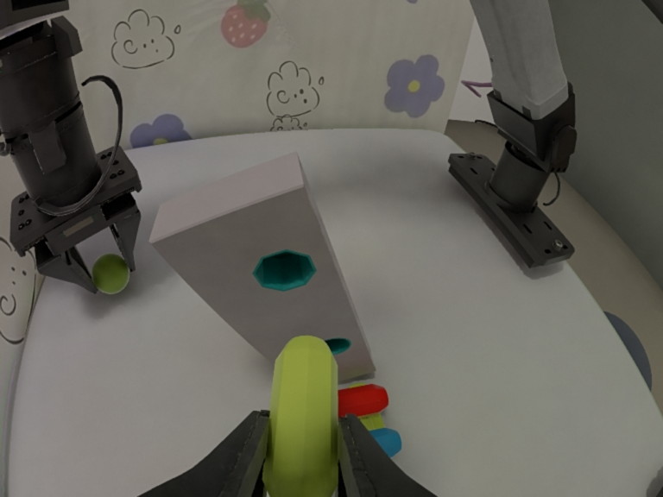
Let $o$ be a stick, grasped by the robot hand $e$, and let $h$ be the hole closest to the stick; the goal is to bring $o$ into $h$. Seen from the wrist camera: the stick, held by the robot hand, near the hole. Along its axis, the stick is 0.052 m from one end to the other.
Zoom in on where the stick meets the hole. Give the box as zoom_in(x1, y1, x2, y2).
zoom_in(130, 157, 470, 497)
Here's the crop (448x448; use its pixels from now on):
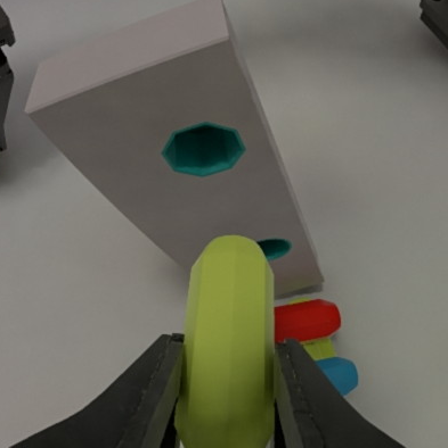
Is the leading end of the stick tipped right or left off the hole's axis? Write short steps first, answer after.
Leading end at (234, 248)
30 mm back along its center line: (227, 361)
If it were straight, that would be at (255, 363)
The difference has a component of 26.6 px left
At about 4.6 px/mm, that's 26.6 / 4.6 = 5.8 mm
Its rear end leans asin(5.8 / 30) = 11° that way, so its leading end points right
Answer: Right
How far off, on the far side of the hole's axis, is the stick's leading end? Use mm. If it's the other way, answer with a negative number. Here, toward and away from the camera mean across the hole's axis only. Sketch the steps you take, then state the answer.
Leading end at (234, 248), hole at (203, 151)
Gap along the axis ≈ 24.2 mm
Pushed straight in, it lands at (221, 173)
Its miss has a component of 23.8 px away from the camera
Scale that way ≈ 2.24 px/mm
Offset = 23.8 / 2.24 = 10.6 mm
Answer: 10.6
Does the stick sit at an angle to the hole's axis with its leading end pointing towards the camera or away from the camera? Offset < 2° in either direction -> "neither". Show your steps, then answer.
If it were straight, the stick would be seen about 64° from end-on
It's seen about 57° from end-on
Its rear end leans 64 - 57 = 7° towards the camera, so its leading end points away from the camera
Answer: Away
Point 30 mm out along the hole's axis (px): (217, 253)
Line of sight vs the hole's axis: 50°
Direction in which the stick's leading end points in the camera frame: [0.01, -0.64, 0.77]
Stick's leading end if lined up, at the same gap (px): (214, 231)
